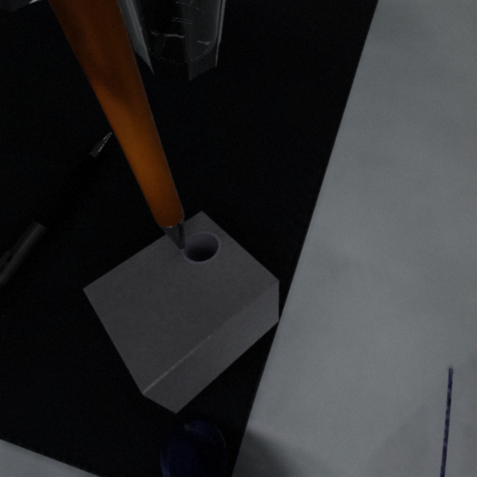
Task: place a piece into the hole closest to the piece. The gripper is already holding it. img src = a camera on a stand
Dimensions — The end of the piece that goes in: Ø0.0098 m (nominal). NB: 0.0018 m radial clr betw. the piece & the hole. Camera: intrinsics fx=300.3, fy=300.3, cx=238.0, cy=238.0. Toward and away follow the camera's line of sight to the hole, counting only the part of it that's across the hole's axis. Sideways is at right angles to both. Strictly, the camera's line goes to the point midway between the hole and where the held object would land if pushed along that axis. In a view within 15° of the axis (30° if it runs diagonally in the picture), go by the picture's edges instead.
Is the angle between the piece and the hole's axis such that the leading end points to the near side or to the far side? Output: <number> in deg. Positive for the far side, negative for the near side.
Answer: 1

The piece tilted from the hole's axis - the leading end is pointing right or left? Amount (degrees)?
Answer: 1° left
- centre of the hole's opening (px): (201, 246)
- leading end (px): (181, 246)
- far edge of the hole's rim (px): (196, 234)
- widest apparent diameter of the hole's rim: 35 px
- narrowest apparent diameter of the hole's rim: 27 px
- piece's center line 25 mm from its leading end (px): (164, 201)
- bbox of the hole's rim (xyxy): [183, 233, 218, 261]
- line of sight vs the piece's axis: 39°
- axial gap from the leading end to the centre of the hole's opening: 0.9 mm
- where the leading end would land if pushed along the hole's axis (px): (182, 248)
